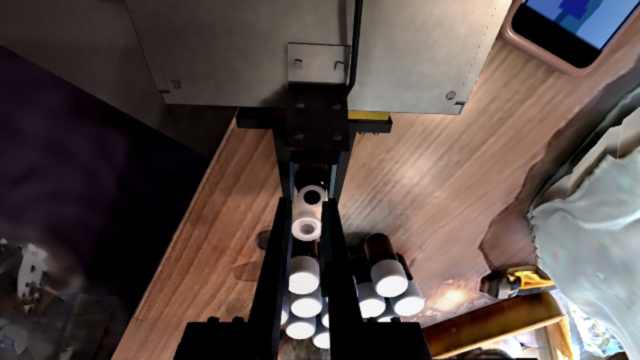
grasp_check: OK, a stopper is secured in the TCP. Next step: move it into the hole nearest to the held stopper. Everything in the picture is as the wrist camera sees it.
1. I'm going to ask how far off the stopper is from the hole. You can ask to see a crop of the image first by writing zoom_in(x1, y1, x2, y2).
zoom_in(250, 150, 350, 250)
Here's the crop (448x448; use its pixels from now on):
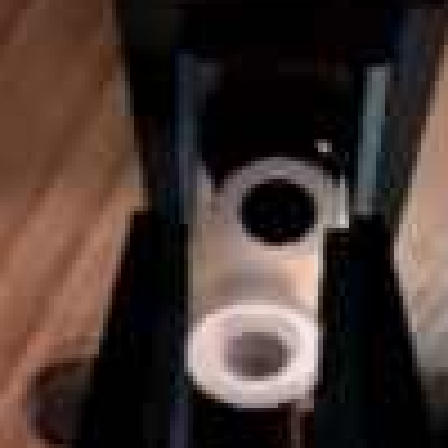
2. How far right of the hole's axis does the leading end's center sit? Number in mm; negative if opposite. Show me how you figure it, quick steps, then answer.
Leading end at (256,289), hole at (278,212)
Gap along the axis ≈ 22.3 mm
Pushed straight in, it lands at (257,198)
Its miss has a component of 20.8 px left
Scale that way ≈ 6.87 px/mm
Offset = 20.8 / 6.87 = 3.0 mm
Final answer: -3.0
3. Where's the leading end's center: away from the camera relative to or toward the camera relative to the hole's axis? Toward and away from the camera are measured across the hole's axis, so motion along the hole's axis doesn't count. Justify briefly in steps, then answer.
Leading end at (256,289), hole at (278,212)
Gap along the axis ≈ 22.3 mm
Pushed straight in, it lands at (257,198)
Its miss has a component of 14.4 px toward the camera
Scale that way ≈ 5.82 px/mm
Offset = 14.4 / 5.82 = 2.5 mm
Final answer: Toward
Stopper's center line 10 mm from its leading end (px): (255,342)
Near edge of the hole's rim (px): (277,180)
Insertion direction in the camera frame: [-0.04, -0.48, 0.88]
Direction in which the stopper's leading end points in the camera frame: [-0.03, -0.53, 0.85]
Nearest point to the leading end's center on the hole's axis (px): (280,305)
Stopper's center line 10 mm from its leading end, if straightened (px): (256,338)
